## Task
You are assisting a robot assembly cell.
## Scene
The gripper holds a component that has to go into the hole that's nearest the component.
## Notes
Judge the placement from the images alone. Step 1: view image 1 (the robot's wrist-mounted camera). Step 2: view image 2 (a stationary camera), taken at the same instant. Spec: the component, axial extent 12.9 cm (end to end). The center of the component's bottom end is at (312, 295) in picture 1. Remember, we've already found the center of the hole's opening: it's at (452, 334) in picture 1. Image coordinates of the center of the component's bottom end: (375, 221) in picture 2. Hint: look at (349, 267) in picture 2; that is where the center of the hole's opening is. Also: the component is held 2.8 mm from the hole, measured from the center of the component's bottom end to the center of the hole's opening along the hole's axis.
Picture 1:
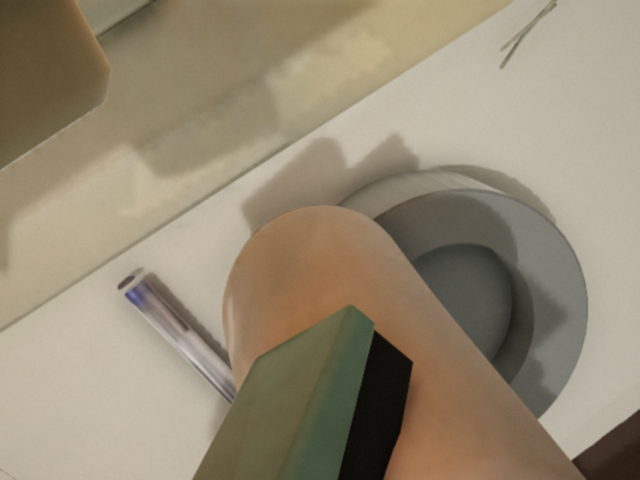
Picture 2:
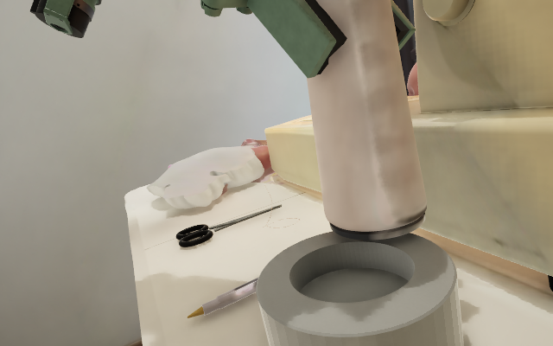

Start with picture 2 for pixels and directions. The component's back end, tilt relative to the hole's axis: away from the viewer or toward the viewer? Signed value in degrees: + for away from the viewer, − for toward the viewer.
0
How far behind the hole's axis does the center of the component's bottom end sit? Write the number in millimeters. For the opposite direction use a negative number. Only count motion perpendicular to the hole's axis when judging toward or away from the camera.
+43.4
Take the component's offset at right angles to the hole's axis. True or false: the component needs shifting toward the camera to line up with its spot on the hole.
True
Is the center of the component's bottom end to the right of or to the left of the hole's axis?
Right
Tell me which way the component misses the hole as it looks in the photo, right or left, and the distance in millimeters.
Right, 17.2 millimeters
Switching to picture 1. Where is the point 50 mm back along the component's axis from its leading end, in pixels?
(351, 373)
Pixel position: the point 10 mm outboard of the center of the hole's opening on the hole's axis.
(465, 347)
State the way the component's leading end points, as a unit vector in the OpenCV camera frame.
[-0.18, -0.26, 0.95]
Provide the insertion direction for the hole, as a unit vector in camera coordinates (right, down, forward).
[-0.18, -0.26, 0.95]
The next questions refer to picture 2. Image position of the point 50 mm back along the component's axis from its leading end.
(363, 136)
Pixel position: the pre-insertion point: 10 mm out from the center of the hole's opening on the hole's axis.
(345, 248)
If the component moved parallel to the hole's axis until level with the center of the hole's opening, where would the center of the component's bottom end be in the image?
(376, 225)
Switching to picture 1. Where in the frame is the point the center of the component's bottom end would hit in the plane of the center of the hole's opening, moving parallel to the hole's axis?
(311, 292)
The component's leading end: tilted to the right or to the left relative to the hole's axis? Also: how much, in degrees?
0°
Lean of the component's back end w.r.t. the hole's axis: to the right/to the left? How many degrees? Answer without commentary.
0°
